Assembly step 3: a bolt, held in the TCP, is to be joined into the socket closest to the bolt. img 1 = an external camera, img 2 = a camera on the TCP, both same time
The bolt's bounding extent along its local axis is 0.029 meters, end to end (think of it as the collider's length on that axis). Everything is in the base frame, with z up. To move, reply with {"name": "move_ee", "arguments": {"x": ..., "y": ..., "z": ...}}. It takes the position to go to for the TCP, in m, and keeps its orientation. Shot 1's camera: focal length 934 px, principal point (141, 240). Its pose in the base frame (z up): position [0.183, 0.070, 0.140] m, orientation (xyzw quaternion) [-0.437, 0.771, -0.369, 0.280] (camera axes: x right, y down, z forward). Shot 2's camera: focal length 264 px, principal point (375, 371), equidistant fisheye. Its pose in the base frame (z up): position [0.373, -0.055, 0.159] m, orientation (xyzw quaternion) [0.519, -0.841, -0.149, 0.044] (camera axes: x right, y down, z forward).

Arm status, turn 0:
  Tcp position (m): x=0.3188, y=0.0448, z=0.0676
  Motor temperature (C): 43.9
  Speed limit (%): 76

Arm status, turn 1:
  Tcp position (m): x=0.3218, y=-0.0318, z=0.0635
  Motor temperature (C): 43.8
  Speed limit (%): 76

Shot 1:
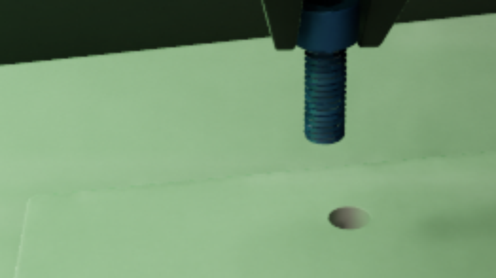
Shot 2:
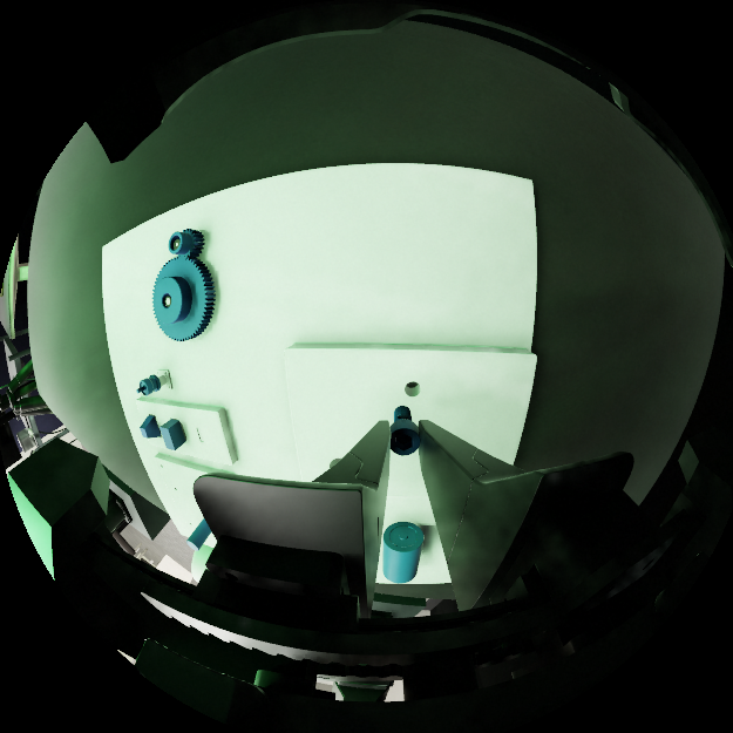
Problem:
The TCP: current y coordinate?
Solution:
-0.0318

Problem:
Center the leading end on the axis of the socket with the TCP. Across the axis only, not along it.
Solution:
{"name": "move_ee", "arguments": {"x": 0.3219, "y": -0.0388, "z": 0.0635}}

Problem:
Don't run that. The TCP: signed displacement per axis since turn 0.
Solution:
x=0.0030, y=-0.0766, z=-0.0041

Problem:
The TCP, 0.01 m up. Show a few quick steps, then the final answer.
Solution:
Now at x=0.3218, y=-0.0318, z=0.0635
Move by x=0.0000, y=0.0000, z=0.0100
x: 0.3218 + 0.0000 = 0.3218
y: -0.0318 + 0.0000 = -0.0318
z: 0.0635 + 0.0100 = 0.0735
Answer: {"name": "move_ee", "arguments": {"x": 0.3218, "y": -0.0318, "z": 0.0735}}
